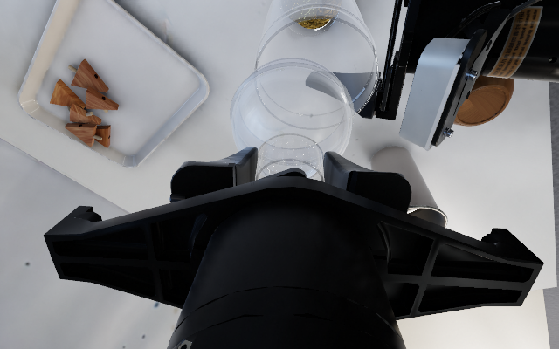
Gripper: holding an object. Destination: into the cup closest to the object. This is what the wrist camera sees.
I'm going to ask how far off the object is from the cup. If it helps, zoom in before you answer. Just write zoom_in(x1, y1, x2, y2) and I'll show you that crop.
zoom_in(180, 0, 470, 290)
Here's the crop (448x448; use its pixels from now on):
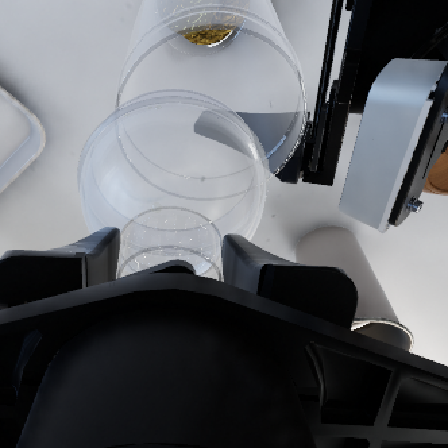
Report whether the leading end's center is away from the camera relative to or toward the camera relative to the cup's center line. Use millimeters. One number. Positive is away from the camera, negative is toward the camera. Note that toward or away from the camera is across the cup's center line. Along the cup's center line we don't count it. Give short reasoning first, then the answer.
Leading end at (172, 168), cup at (208, 126)
Gap along the axis ≈ 2.4 mm
Pushed straight in, it lands at (172, 166)
Its miss has a component of 38.4 px away from the camera
Scale that way ≈ 1.88 px/mm
Offset = 38.4 / 1.88 = 20.4 mm
Answer: 20.4
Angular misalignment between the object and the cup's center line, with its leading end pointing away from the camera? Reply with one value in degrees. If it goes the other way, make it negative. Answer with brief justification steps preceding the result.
If it were straight, the object would be seen about 35° from end-on
It's seen about 34° from end-on
Its back end leans 35 - 34 = 1° toward the camera, so its leading end points away from the camera
Answer: 1
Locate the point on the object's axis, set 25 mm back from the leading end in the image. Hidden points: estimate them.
(171, 201)
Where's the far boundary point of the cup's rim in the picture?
(207, 198)
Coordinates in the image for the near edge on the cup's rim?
(211, 28)
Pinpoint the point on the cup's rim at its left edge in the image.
(117, 129)
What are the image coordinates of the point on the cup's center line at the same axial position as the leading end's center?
(209, 129)
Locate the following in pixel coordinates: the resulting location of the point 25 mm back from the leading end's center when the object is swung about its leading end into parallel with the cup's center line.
(171, 202)
